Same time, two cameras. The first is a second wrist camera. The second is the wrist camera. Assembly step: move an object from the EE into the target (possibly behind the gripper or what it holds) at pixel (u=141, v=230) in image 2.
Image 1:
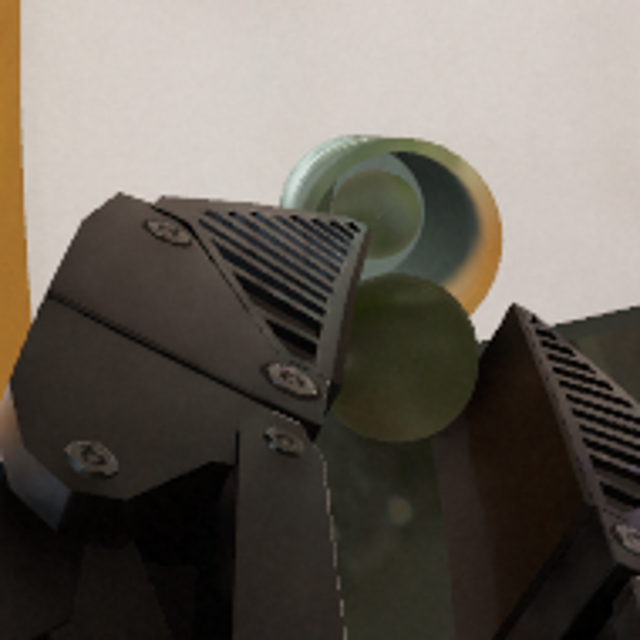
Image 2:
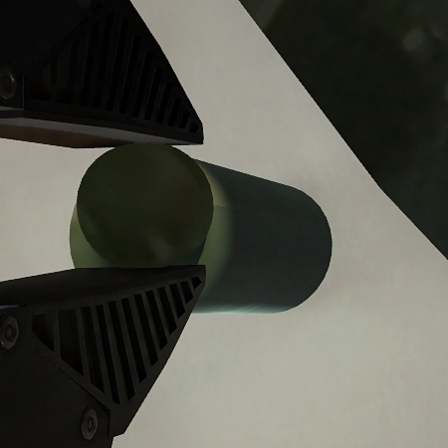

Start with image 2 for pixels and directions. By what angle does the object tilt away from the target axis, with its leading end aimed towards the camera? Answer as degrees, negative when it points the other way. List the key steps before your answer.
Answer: Leading end at (153, 204)
10 mm back along its center line: (130, 210)
If it were straight, that would be at (123, 198)
The difference has a component of 7.9 px nearer to the camera
At about 4.5 px/mm, that's 7.9 / 4.5 = 1.8 mm
Its back end leans asin(1.8 / 10) = 10° that way, so its leading end points further from the camera
=> -10
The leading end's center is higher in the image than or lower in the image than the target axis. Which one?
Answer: Higher
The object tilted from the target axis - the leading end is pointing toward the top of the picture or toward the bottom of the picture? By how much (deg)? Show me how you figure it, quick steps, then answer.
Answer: Leading end at (153, 204)
10 mm back along its center line: (130, 210)
If it were straight, that would be at (123, 198)
The difference has a component of 10.4 px toward the bottom of the picture
At about 5.09 px/mm, that's 10.4 / 5.09 = 2.0 mm
Its back end leans asin(2.0 / 10) = 12° that way, so its leading end points toward the top of the picture
=> 12° up
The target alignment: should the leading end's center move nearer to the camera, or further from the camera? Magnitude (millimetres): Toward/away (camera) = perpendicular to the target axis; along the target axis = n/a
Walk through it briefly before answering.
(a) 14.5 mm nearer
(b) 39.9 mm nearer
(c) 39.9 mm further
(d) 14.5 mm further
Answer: Image 2: leading end at (153, 204), target at (141, 230)
Image 1: leading end at (398, 352), target at (401, 243)
Let g be the gap along the axis, d the offset away from image 2's camera, and s the offset downward in image 2
s ≈ -5.9 mm
In image 2 it looks -1.3 mm out along the axis: 0.55 g + 0.83 d + 0.02 s = -1.3
In image 1 it looks 14.7 mm across the axis (down is positive): -1.0 d - 0.03 s = 14.7
Solving: g = 19.8 mm, d = -14.5 mm
=> d
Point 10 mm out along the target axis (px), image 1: (412, 250)
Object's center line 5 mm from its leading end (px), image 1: (394, 360)
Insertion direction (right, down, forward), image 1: [-0.21, -0.22, 0.95]
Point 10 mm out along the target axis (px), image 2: (114, 226)
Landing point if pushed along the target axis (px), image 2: (202, 213)
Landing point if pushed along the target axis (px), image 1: (379, 326)
